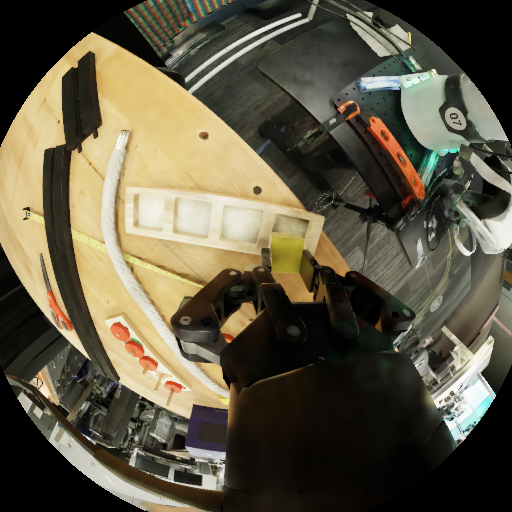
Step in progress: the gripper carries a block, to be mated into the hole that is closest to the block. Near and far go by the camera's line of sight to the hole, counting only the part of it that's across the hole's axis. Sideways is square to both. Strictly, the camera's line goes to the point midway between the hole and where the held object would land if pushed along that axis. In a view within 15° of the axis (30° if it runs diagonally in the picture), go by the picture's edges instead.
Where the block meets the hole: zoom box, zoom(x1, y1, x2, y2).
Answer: zoom(220, 210, 330, 320)
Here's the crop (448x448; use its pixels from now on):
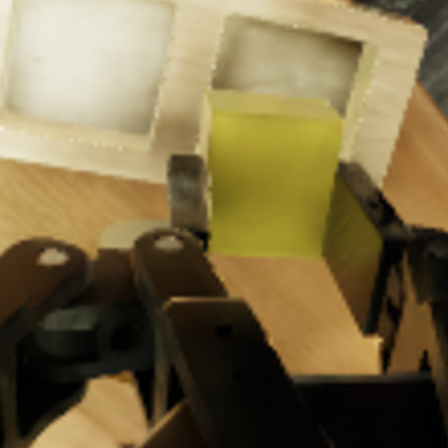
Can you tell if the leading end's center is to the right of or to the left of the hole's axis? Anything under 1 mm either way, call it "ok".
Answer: left
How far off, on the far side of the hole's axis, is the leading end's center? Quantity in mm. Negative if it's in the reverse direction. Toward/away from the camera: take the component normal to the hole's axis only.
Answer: 2.7
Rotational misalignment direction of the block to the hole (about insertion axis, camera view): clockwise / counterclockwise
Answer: counterclockwise
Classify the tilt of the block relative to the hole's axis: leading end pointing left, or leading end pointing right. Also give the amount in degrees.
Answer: 1° left
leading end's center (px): (258, 161)
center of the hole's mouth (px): (286, 102)
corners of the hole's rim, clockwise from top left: (226, 11), (379, 45), (339, 186), (192, 160)
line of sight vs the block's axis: 22°
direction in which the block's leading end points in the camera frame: [-0.03, -0.37, 0.93]
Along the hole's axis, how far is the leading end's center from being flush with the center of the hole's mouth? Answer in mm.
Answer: Hard to tell from this far: probably 4 to 24 mm. A closer look would help.
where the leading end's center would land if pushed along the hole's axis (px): (246, 136)
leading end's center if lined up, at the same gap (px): (301, 125)
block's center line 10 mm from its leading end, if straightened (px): (265, 177)
